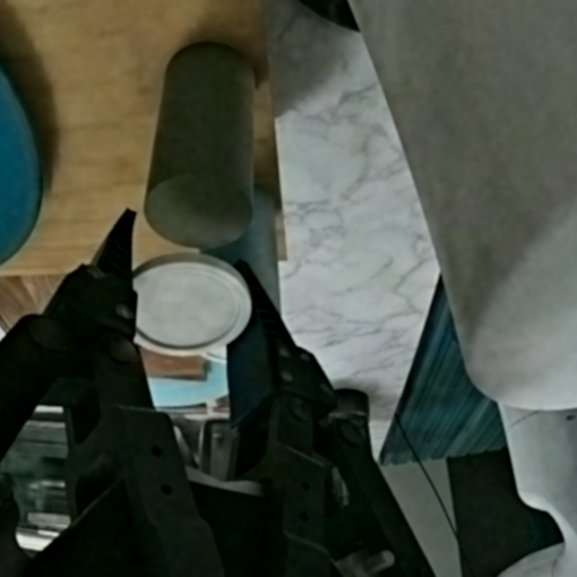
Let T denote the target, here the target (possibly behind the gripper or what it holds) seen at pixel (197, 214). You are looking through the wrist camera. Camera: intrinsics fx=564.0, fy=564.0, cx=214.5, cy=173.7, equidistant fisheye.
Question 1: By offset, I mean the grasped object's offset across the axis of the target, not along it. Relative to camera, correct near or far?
Near
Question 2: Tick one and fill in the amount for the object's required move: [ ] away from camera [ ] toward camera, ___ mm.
Toward camera, 6.5 mm
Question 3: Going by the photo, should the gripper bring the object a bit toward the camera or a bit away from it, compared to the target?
A bit toward the camera, 6.5 mm.
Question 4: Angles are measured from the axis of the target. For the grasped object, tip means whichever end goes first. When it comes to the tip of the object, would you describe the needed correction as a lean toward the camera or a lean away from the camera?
Toward
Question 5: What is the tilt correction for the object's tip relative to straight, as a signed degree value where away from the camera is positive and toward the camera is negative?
-13°
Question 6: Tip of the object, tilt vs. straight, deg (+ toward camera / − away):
-13°
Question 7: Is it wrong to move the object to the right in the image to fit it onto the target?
No
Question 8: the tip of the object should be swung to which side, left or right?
right
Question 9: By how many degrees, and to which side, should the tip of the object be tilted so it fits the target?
4° to the right
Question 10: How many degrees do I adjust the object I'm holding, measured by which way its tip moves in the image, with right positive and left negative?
4°
